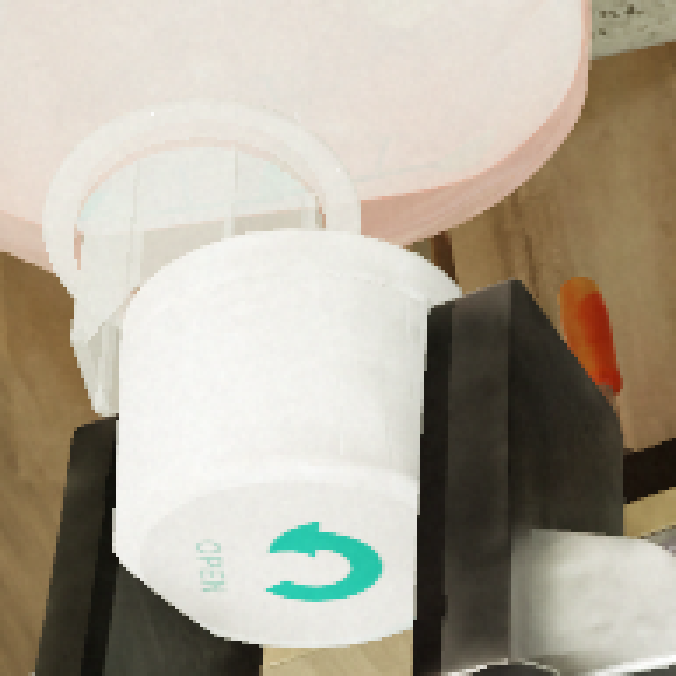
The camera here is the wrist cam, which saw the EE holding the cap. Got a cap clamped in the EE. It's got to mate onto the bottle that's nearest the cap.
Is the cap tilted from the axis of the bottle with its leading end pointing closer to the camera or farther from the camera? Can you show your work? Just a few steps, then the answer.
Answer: Leading end at (296, 339)
20 mm back along its center line: (294, 535)
If it were straight, that would be at (297, 509)
The difference has a component of 28.9 px farther from the camera
At about 8.31 px/mm, that's 28.9 / 8.31 = 3.5 mm
Its tail end leans asin(3.5 / 20) = 10° that way, so its leading end points closer to the camera
So: Closer

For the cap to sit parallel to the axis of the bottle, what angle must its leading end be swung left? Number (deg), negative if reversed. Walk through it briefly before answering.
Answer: Leading end at (296, 339)
20 mm back along its center line: (294, 535)
If it were straight, that would be at (297, 509)
The difference has a component of 1.8 px left
At about 12.44 px/mm, that's 1.8 / 12.44 = 0.1 mm
Its tail end leans asin(0.1 / 20) = 0° that way
So: 0

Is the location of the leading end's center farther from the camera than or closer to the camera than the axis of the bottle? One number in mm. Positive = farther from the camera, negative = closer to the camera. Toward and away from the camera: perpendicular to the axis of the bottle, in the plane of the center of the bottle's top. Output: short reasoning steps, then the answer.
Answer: Leading end at (296, 339), bottle at (204, 362)
Gap along the axis ≈ 8.1 mm
Pushed straight on, it lands at (296, 278)
Its miss has a component of 85.4 px closer to the camera
Scale that way ≈ 8.0 px/mm
Offset = 85.4 / 8.0 = 10.7 mm
So: -10.7

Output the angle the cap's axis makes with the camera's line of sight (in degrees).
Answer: 53 degrees

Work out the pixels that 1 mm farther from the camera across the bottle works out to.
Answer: 7.7

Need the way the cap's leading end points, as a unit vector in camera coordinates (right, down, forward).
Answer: [0.06, -0.80, 0.59]
